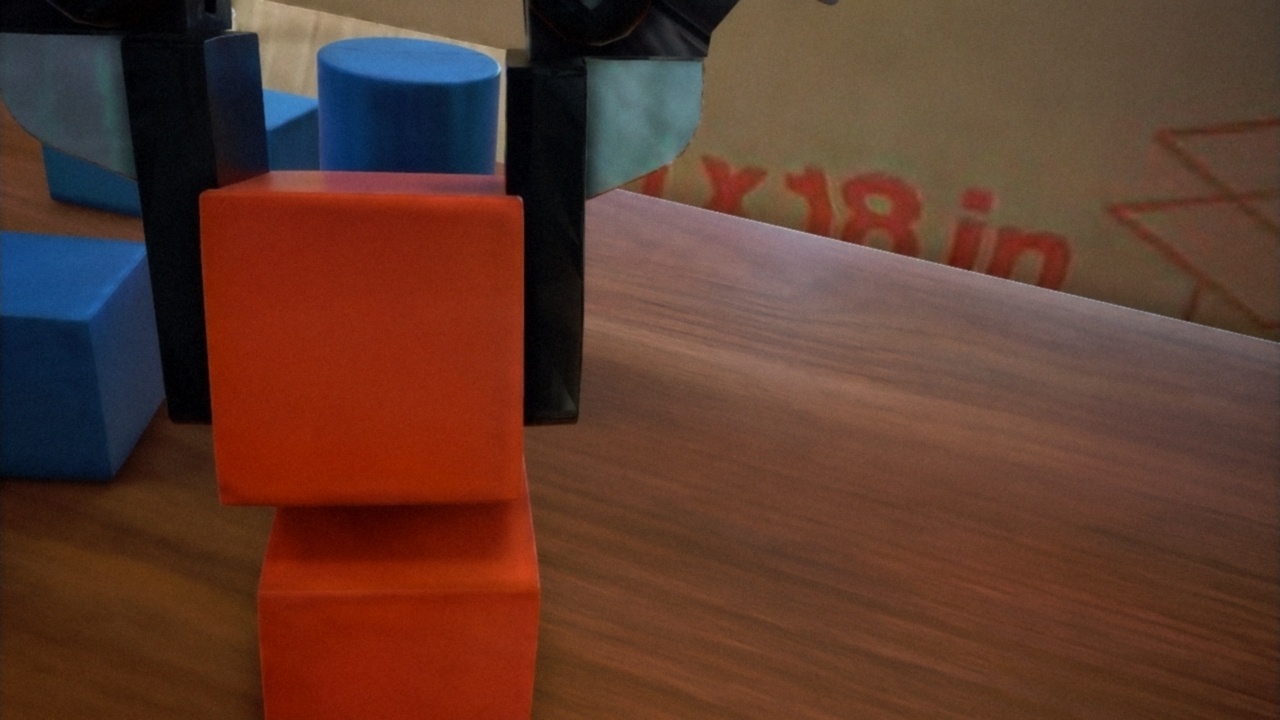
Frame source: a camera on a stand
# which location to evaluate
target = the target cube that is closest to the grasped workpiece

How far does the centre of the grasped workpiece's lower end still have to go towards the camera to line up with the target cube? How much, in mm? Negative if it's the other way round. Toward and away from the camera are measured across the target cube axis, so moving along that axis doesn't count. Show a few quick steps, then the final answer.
Lower end at (389, 458), target cube at (406, 503)
Gap along the axis ≈ 6.9 mm
Pushed straight on, it lands at (389, 507)
Its miss has a component of 3.7 px towards the camera
Scale that way ≈ 5.36 px/mm
Offset = 3.7 / 5.36 = 0.7 mm
Final answer: -0.7
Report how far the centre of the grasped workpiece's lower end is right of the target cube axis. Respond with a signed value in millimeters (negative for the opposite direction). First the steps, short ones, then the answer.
Lower end at (389, 458), target cube at (406, 503)
Gap along the axis ≈ 6.9 mm
Pushed straight on, it lands at (389, 507)
Its miss has a component of 17.2 px left
Scale that way ≈ 8.98 px/mm
Offset = 17.2 / 8.98 = 1.9 mm
Final answer: -1.9
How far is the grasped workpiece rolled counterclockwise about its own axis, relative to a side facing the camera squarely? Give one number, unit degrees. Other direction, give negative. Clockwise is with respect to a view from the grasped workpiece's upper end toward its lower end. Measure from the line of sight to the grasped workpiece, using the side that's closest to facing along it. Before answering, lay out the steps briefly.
Across its lower end, its midline runs from (253, 459) to (522, 456)
Square to the camera, that would run from (250, 464) to (520, 451)
So it's rolled about 7° clockwise
Final answer: -7
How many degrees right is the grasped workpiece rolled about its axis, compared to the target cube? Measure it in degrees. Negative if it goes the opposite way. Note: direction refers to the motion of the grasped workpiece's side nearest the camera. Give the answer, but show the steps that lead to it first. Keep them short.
Across its lower end, its midline runs from (253, 459) to (522, 456)
Matched to the target cube, that would run from (251, 462) to (521, 453)
So it's rolled about 4° left
Final answer: -4
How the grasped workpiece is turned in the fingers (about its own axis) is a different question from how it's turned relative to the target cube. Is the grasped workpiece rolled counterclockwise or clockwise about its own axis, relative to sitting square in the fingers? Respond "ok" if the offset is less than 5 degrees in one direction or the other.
ok
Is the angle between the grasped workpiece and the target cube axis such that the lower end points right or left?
Right
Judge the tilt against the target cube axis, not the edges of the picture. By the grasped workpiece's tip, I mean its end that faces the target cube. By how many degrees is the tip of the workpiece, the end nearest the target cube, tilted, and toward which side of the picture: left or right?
2° to the right
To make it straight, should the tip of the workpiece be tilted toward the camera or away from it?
The tip should be tilted 16° away from the camera.
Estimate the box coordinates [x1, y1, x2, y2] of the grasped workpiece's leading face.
[217, 418, 523, 509]
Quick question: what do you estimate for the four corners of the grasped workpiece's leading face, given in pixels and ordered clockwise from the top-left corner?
(281, 419), (520, 418), (523, 505), (217, 509)
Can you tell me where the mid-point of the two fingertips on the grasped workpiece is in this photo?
(389, 395)
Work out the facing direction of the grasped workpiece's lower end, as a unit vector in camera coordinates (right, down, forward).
[-0.03, 0.97, 0.24]
